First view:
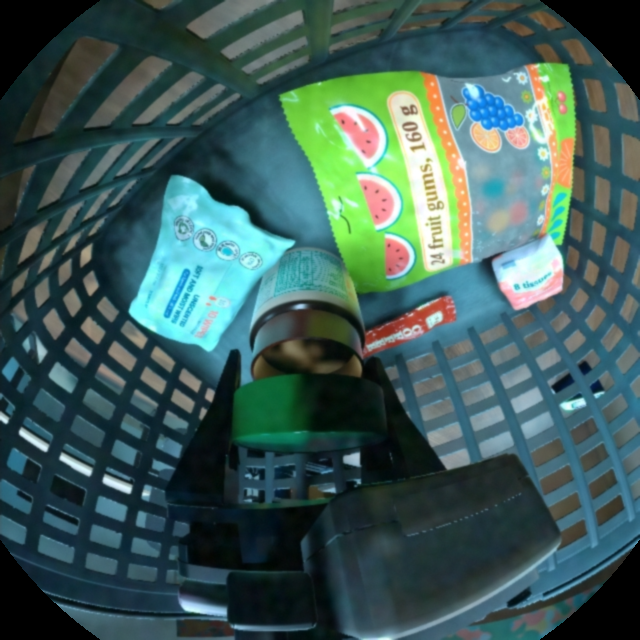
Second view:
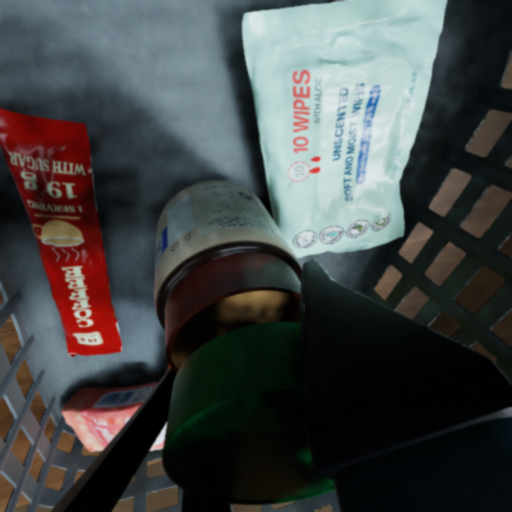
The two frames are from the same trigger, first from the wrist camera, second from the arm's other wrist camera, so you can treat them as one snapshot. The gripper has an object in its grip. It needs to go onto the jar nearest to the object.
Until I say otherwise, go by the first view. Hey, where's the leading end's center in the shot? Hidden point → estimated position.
[308, 401]
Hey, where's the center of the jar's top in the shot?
[307, 376]
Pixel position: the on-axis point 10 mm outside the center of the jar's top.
[308, 392]
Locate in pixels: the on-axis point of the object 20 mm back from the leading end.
[310, 444]
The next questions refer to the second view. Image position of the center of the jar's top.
[246, 342]
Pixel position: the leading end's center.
[271, 392]
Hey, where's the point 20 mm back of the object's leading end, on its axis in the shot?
[280, 456]
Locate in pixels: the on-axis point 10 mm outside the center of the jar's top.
[252, 365]
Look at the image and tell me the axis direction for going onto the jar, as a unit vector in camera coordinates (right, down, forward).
[-0.26, -0.61, 0.75]
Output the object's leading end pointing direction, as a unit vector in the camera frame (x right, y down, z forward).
[-0.08, -0.51, 0.85]
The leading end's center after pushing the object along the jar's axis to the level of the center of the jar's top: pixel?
[257, 346]
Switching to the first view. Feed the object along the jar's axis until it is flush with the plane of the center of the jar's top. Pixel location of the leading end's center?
[308, 368]
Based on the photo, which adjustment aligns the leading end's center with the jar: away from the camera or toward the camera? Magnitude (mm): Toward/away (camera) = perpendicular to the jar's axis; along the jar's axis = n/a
away, 6.3 mm
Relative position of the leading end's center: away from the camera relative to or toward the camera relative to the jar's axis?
toward
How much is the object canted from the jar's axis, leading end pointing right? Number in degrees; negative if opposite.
-1
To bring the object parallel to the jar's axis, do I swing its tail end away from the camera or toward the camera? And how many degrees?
toward, 13°
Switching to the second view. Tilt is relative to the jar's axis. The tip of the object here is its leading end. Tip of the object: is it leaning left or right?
Right.
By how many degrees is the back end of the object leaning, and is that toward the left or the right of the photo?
9°, toward the left.
